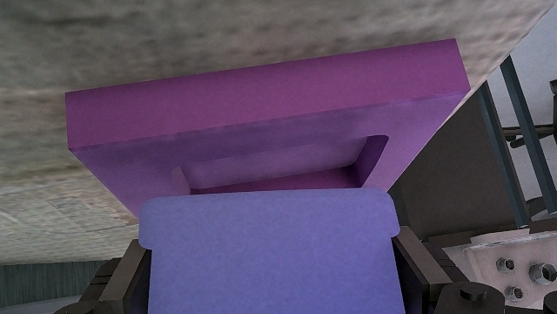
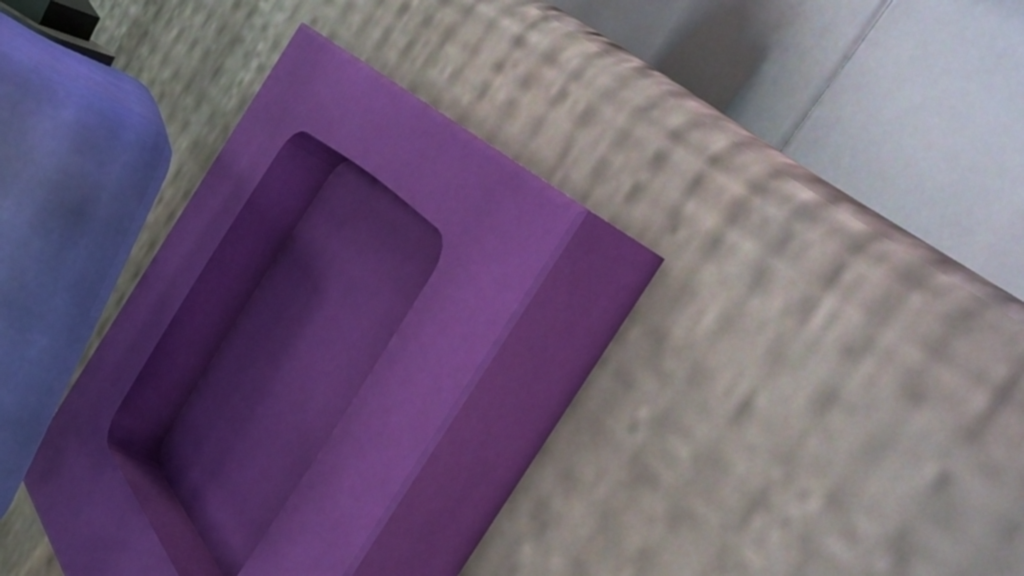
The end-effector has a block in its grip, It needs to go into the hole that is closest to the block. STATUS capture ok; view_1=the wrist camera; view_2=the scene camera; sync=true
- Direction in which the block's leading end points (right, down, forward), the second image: [0.86, 0.38, 0.34]
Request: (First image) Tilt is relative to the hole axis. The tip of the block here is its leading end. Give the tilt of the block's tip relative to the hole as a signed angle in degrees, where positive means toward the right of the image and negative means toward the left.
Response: +6°
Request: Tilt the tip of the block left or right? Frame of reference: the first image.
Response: Left
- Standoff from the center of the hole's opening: 24 mm
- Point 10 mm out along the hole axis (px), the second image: (210, 324)
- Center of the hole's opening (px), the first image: (280, 181)
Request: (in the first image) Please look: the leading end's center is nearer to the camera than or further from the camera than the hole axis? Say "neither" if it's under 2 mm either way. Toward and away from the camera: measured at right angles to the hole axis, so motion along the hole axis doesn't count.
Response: Nearer
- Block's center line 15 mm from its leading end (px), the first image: (271, 284)
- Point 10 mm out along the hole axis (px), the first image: (285, 206)
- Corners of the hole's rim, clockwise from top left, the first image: (167, 166), (397, 131), (359, 191), (194, 217)
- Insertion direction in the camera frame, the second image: [0.71, 0.42, 0.56]
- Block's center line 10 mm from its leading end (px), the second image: (31, 268)
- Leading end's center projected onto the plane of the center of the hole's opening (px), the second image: (198, 345)
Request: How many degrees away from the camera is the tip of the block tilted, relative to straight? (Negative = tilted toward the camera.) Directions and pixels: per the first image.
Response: 14°
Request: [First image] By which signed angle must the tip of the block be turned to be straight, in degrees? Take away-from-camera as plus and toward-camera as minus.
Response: -14°
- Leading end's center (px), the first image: (269, 239)
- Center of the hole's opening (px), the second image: (257, 347)
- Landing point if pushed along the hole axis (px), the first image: (257, 168)
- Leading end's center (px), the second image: (85, 290)
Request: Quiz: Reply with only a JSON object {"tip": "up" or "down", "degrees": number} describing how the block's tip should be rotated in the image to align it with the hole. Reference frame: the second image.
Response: {"tip": "down", "degrees": 4}
